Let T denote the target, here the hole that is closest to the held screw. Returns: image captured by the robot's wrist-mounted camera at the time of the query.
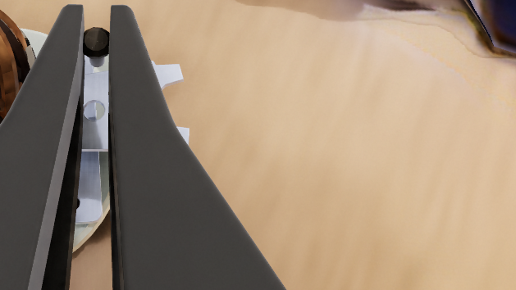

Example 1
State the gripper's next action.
Tilt the held screw's back end 3° to the left and 4° away from the viewer, pivoting on its leading end. Shift the held screw 2.4 mm to the left and 4.1 mm toward the viewer. Then push it straight in.
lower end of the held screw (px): (97, 61)
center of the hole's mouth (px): (93, 110)
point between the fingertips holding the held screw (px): (97, 27)
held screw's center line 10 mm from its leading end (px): (96, 39)
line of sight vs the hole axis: 21°
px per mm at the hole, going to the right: 5.2
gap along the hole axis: 12.8 mm
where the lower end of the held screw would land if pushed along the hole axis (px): (102, 88)
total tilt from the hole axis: 5°
